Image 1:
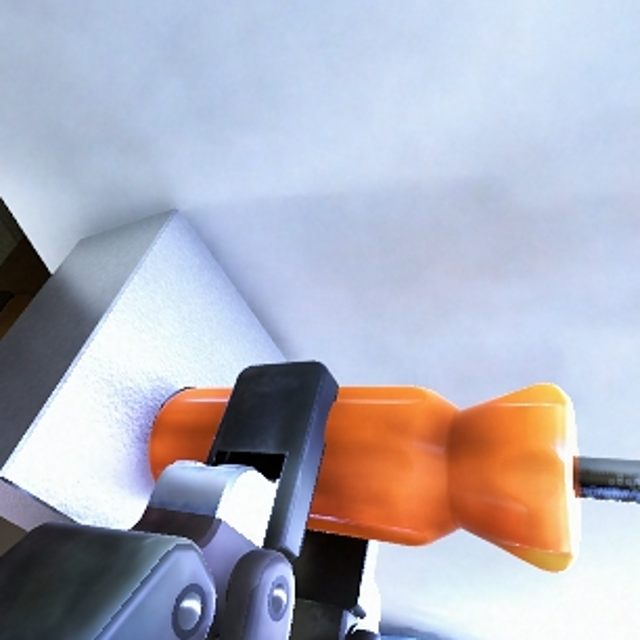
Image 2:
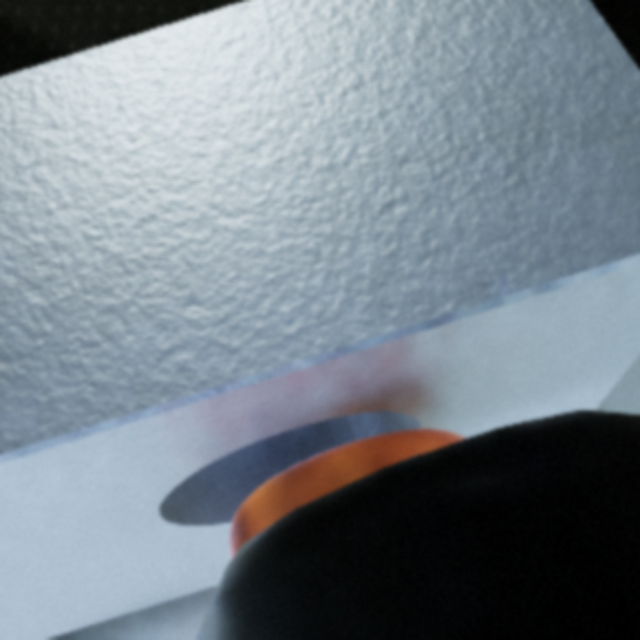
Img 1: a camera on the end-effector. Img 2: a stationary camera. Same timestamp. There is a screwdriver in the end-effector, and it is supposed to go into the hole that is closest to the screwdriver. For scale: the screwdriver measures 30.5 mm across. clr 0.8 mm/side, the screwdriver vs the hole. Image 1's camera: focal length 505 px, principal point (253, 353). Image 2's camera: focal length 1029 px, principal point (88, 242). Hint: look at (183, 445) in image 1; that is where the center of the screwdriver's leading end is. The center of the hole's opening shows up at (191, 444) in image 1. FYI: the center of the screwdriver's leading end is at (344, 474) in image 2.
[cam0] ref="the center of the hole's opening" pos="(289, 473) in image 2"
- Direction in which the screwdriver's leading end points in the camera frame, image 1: [-0.81, 0.05, 0.58]
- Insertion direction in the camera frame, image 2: [-0.26, -0.82, 0.51]
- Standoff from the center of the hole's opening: 0.30 cm
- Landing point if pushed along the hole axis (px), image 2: (334, 450)
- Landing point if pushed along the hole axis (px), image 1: (175, 445)
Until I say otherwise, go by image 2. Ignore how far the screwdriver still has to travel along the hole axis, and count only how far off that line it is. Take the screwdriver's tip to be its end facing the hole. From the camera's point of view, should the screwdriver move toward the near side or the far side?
Toward the far side.
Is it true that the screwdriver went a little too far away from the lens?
No
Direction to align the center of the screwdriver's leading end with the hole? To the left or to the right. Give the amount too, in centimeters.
Left, 0.58 cm
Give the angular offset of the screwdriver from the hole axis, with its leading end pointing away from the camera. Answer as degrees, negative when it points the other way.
1
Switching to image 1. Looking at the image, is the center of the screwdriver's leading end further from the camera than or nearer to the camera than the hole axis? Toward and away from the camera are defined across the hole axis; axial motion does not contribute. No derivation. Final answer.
Nearer
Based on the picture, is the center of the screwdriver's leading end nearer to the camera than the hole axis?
Yes
